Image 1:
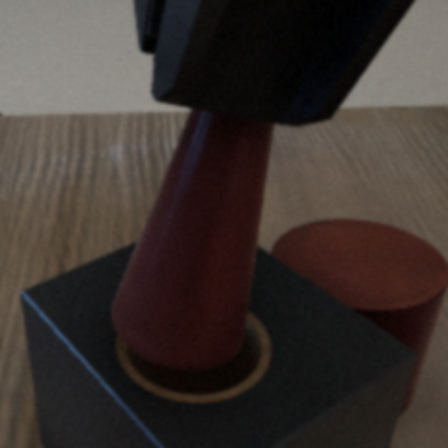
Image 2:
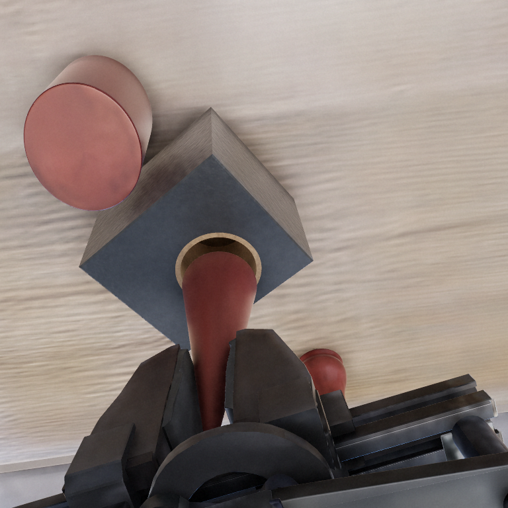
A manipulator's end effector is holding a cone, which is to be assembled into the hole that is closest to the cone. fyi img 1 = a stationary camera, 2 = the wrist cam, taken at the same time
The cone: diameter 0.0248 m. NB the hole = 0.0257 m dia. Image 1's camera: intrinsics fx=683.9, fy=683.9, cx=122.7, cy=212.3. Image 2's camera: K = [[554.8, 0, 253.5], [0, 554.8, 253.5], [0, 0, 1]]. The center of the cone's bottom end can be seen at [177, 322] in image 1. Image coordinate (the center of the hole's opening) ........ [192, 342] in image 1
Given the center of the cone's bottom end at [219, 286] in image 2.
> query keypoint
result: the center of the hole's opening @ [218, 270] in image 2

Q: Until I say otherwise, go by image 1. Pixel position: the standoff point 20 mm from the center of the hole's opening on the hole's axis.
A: [196, 258]
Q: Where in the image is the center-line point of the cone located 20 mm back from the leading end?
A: [201, 234]
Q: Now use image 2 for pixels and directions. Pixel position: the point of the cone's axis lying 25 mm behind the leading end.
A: [217, 320]
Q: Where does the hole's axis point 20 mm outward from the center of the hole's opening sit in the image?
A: [220, 305]
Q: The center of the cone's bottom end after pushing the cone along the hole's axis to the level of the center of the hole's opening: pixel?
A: [219, 277]
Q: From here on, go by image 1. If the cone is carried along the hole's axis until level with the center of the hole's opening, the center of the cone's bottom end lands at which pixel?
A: [176, 342]
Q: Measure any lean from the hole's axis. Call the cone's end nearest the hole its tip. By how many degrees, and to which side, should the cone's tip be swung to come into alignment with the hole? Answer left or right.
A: 11 degrees, right
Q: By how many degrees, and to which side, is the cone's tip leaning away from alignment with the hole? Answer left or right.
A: 11 degrees, left
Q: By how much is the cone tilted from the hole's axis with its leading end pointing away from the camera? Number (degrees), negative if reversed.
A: -2
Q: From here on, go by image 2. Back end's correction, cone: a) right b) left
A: a
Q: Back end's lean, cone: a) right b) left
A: b
